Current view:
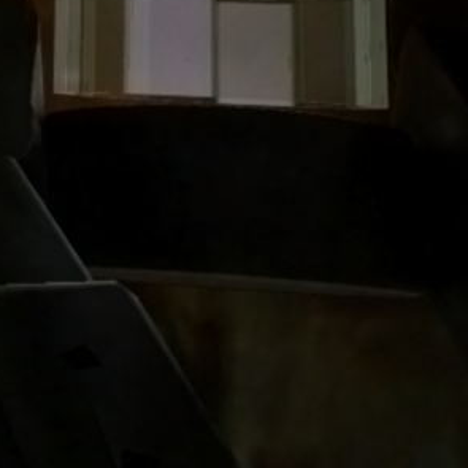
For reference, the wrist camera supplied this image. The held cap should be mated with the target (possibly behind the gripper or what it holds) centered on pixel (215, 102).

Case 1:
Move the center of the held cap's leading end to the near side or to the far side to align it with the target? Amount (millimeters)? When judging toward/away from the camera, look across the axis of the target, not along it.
Can't tell exactly from this view: probably between 19.0 mm to the near side and 9.0 mm to the far side. A closer look or another angle would help.
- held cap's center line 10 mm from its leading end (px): (220, 228)
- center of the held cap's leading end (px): (218, 128)
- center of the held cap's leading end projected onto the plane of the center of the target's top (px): (218, 103)
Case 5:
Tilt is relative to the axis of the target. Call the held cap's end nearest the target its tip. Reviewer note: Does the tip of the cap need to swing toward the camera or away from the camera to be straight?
The tip needs to swing 6° toward the camera.
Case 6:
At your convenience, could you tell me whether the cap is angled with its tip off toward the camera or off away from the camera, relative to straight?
Away
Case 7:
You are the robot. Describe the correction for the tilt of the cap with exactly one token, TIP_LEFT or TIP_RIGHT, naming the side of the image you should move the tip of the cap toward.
TIP_RIGHT
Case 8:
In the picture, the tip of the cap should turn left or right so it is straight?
right
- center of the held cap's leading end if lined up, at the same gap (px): (215, 128)
